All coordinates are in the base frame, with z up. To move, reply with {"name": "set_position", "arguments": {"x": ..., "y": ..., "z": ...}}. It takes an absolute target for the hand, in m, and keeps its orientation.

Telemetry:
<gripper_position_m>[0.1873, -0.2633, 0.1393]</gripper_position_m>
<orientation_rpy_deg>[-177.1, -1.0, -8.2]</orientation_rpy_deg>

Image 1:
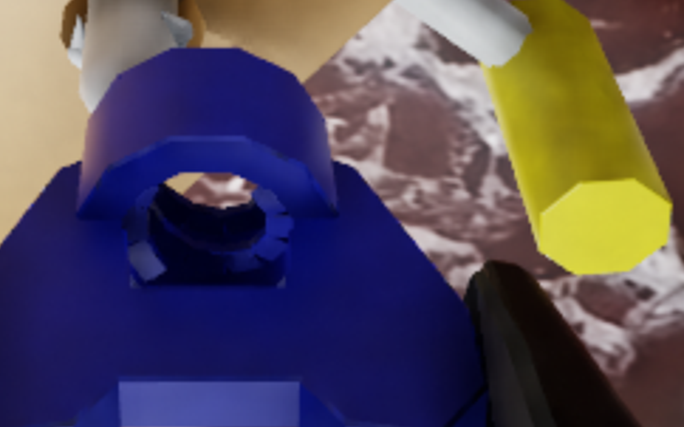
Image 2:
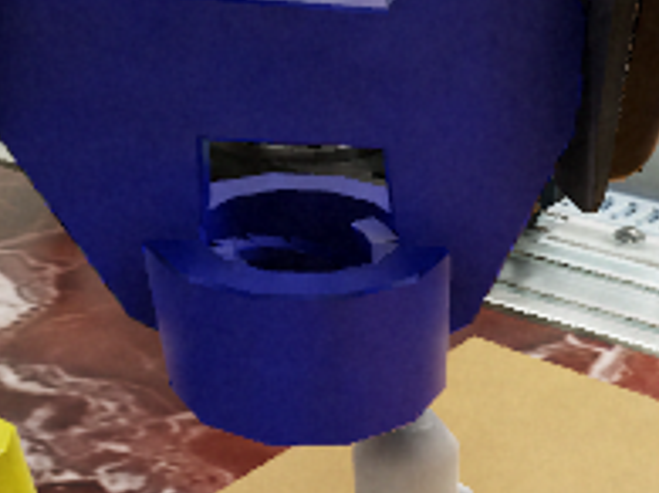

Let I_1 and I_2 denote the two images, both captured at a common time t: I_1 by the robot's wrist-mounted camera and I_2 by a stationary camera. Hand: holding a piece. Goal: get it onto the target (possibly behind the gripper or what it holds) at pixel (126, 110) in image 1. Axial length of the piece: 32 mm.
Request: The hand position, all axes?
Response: [0.1873, -0.2633, 0.1393]
